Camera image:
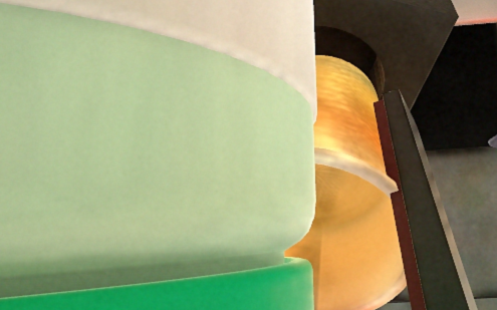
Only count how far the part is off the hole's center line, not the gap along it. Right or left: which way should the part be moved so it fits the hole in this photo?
left

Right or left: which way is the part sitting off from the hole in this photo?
right

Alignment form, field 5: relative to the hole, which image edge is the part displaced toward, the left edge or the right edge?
Right edge

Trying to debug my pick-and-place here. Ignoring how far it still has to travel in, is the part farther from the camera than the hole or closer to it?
Farther

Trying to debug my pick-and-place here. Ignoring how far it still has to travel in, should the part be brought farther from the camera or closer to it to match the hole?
Closer

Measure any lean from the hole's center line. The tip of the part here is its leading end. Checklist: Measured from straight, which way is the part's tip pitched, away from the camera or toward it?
The tip is pitched 12° away from the camera.

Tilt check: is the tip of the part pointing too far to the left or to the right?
right
